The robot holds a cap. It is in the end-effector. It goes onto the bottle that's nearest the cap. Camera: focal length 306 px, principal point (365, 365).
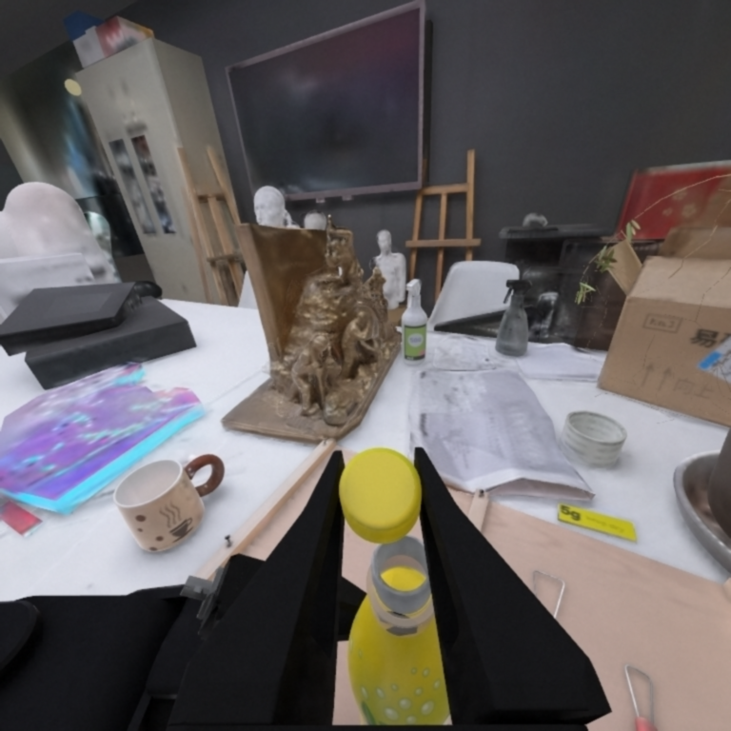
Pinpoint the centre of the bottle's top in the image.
(402, 561)

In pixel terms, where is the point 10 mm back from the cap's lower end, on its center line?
(380, 491)

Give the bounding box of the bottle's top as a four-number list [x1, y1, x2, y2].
[372, 532, 433, 595]

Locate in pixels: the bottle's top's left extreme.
(371, 561)

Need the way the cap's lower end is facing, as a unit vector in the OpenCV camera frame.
[0.07, 0.65, 0.76]

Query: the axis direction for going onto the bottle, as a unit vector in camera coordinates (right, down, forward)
[0.07, 0.88, 0.47]

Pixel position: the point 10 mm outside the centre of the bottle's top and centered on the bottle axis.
(402, 547)

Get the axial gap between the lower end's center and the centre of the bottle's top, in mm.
27.4

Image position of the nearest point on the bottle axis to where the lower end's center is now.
(401, 519)

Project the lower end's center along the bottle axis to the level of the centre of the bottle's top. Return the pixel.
(383, 541)

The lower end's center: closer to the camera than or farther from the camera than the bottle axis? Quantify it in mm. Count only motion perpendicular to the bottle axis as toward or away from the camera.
8.5 mm farther

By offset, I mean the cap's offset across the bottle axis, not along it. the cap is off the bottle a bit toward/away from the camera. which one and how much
away, 8.5 mm

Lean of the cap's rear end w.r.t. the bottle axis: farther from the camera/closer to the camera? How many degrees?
21° closer

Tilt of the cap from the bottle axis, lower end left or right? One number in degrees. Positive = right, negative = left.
-1

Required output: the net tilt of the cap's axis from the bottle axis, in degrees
21
